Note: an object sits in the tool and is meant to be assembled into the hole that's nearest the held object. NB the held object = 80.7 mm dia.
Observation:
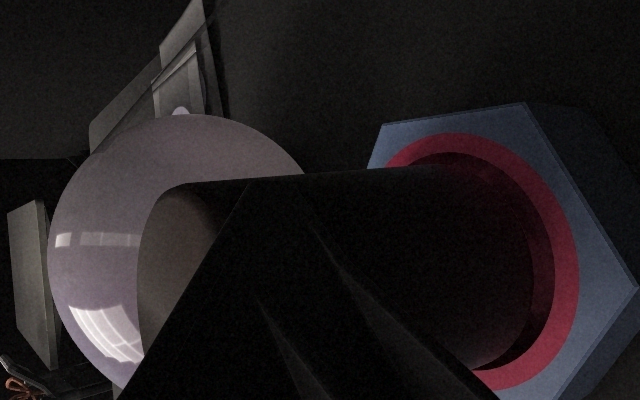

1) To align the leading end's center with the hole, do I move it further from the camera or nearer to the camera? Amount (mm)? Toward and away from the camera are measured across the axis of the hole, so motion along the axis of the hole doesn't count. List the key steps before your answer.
Leading end at [437, 264], hole at [446, 260]
Gap along the axis ≈ 1.7 mm
Pushed straight in, it lands at [439, 263]
Its miss has a component of 7.6 px further from the camera
Scale that way ≈ 1.98 px/mm
Offset = 7.6 / 1.98 = 3.8 mm
Answer: nearer, 3.8 mm

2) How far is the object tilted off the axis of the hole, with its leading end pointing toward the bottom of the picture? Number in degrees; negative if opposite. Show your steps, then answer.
Leading end at [437, 264]
30 mm back along its center line: [385, 275]
If it were straight, that would be at [384, 276]
The difference has a component of 1.0 px toward the top of the picture
At about 2.81 px/mm, that's 1.0 / 2.81 = 0.4 mm
Its rear end leans asin(0.4 / 30) = 1° that way, so its leading end points toward the bottom of the picture
Answer: 1

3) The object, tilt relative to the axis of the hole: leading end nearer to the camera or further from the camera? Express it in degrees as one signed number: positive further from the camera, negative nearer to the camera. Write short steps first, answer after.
If it were straight, the object would be seen about 40° from end-on
It's seen about 39° from end-on
Its rear end leans 40 - 39 = 1° nearer to the camera, so its leading end points further from the camera
Answer: 1
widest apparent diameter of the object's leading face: 208 px
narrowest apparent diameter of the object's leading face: 164 px
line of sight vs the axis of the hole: 39°
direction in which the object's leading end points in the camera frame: [0.78, -0.05, 0.62]
